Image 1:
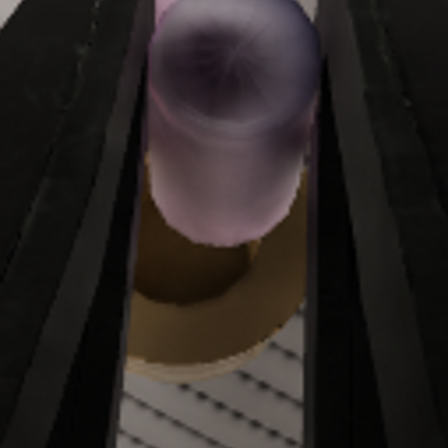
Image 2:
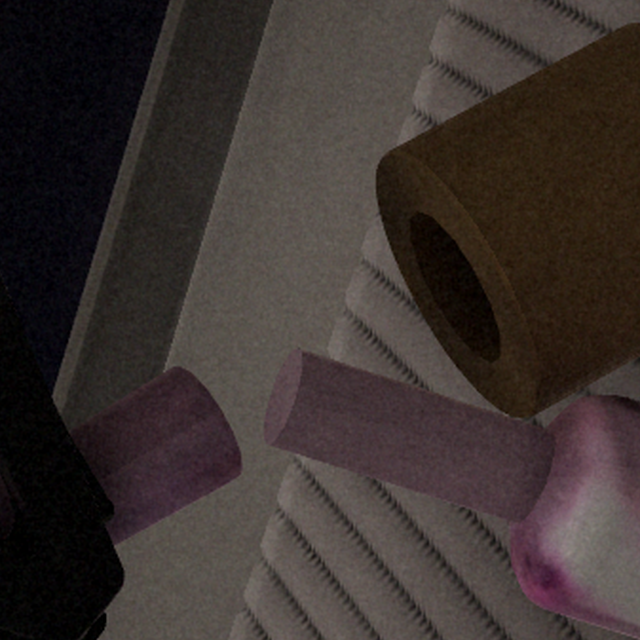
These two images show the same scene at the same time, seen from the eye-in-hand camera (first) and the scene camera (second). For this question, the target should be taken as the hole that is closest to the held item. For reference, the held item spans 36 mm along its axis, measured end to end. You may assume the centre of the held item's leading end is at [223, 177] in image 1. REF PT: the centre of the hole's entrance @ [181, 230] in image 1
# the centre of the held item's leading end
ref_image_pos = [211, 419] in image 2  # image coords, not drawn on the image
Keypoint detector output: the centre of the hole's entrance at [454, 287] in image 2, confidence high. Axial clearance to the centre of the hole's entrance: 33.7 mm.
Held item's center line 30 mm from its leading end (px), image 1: [233, 79]
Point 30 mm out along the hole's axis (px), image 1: [184, 176]
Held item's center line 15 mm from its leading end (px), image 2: [105, 480]
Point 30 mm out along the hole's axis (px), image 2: [244, 401]
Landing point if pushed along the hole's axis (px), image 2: [445, 291]
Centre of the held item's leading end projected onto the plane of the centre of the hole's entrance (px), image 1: [213, 237]

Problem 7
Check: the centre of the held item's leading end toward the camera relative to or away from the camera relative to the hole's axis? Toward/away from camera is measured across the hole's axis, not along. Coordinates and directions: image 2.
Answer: Away

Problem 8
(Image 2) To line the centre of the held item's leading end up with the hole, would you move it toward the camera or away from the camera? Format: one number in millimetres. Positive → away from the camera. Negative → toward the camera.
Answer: -4.2

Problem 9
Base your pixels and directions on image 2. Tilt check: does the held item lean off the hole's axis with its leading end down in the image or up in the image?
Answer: Up

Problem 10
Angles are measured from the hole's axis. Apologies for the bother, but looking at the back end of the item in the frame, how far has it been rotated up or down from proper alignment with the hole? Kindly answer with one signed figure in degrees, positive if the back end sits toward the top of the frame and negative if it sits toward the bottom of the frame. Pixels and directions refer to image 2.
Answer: -2°
